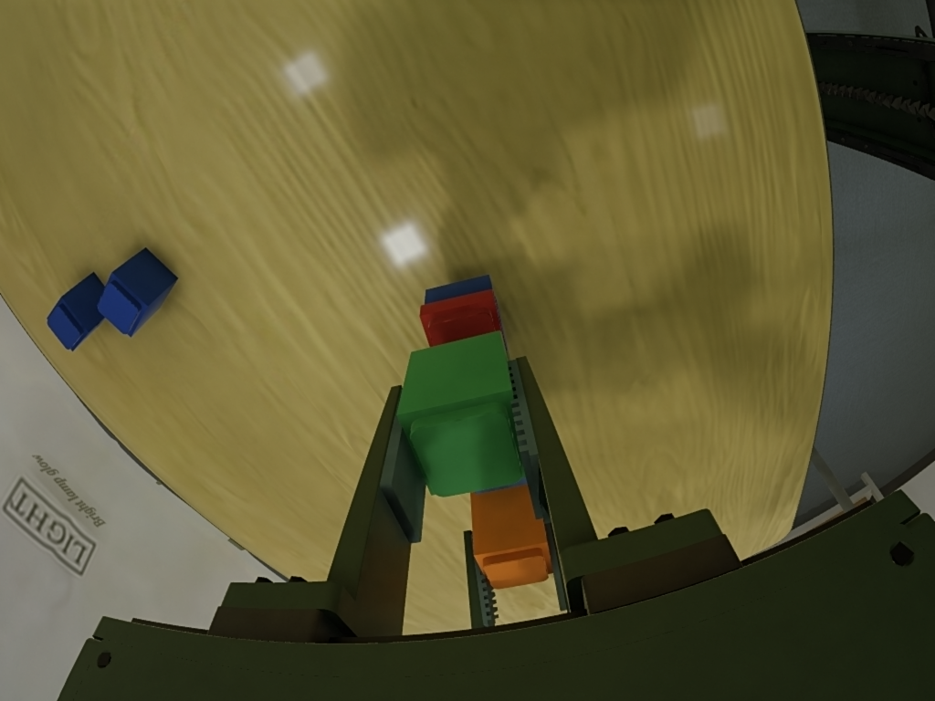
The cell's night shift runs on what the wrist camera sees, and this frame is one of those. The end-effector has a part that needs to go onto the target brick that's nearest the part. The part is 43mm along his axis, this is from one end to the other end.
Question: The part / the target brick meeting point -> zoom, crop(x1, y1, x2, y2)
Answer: crop(300, 250, 610, 560)
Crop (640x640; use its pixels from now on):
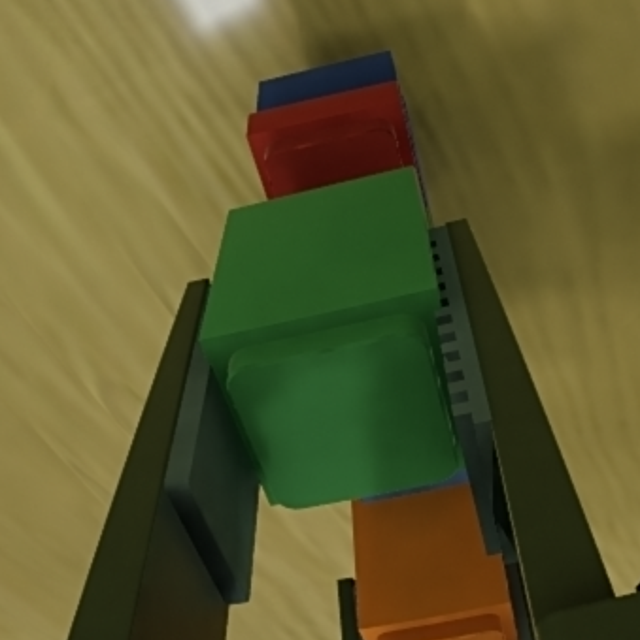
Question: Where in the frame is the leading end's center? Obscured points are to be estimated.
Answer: [343, 268]
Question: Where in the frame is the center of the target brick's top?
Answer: [341, 196]
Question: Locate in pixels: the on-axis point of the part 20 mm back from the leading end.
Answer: [345, 332]
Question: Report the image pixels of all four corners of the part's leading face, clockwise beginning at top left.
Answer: [227, 209], [413, 164], [452, 321], [282, 359]
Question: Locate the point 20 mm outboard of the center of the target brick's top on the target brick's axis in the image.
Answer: [345, 254]
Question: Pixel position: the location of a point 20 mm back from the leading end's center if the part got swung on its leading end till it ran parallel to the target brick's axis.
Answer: [348, 345]
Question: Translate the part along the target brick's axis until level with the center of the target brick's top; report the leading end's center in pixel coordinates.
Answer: [338, 176]
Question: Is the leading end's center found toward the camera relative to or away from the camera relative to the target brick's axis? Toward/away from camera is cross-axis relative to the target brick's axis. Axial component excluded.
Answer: Toward
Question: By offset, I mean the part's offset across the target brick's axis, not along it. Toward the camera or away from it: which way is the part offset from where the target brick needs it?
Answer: Toward
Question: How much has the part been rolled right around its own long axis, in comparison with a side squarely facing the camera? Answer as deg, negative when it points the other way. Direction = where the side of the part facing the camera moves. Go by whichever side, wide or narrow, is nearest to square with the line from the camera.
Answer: -14
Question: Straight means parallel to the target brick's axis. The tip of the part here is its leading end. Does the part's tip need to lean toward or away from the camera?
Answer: It needs to lean toward the camera.
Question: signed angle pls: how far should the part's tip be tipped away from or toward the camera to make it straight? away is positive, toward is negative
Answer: -7°
